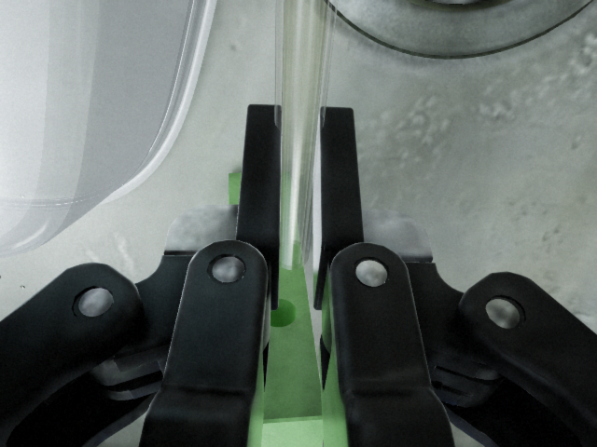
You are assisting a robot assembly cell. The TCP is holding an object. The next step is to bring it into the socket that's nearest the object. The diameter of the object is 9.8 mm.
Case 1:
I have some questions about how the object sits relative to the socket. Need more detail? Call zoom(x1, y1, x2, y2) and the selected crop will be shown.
zoom(170, 120, 460, 410)
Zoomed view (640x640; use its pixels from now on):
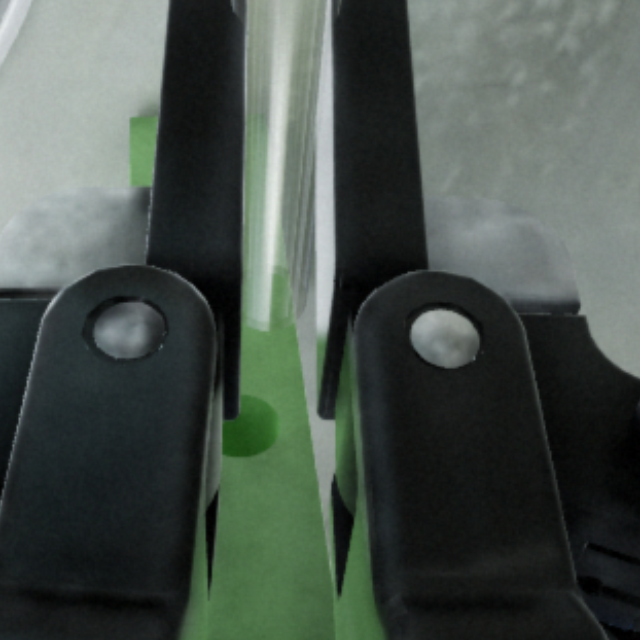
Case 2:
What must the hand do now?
Tilt the object's back end 15° away from the camera, pivoting on its leading end. Move the object 3.1 mm left and 8.0 mm toward the camera. Then push it straight in.
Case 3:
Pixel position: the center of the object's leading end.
x=267, y=297
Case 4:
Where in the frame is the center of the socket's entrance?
x=240, y=425
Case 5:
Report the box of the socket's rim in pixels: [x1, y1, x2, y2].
[199, 394, 280, 457]
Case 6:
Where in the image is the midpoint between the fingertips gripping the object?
x=280, y=51
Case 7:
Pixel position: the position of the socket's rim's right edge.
x=280, y=426
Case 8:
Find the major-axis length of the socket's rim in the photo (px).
81
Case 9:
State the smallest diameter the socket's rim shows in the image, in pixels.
63
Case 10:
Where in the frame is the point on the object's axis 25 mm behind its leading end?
x=275, y=179
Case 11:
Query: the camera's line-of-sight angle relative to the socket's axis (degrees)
40
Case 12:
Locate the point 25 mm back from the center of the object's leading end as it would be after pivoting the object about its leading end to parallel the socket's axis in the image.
x=274, y=136
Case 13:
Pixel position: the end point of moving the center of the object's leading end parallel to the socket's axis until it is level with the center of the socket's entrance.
x=264, y=379
